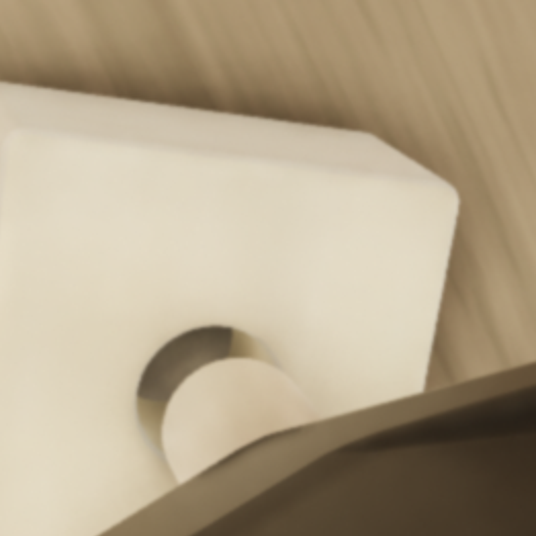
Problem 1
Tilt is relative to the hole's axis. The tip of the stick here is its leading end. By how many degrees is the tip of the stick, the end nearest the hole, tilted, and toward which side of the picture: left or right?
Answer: 3.1° to the right

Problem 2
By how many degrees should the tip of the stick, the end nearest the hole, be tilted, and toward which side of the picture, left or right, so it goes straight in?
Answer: 3.1° to the left

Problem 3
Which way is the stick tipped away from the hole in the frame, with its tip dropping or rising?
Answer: dropping
